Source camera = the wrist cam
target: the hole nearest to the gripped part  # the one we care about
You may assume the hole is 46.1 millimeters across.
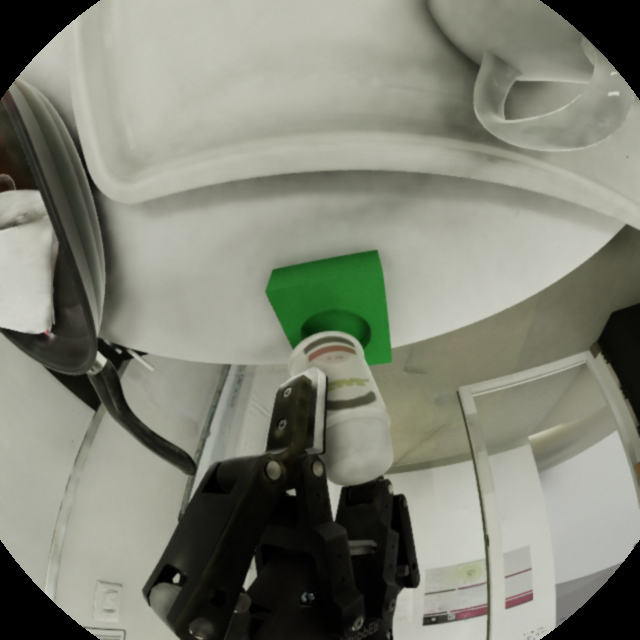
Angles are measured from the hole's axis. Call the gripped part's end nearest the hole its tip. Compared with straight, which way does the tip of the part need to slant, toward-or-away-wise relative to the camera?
Toward the camera

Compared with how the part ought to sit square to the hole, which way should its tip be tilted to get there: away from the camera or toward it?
Toward it

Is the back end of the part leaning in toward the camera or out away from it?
toward

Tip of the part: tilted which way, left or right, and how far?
14° to the left

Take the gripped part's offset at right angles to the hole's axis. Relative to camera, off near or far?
Near

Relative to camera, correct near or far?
Far

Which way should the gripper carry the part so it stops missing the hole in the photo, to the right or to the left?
It should carry it to the right.
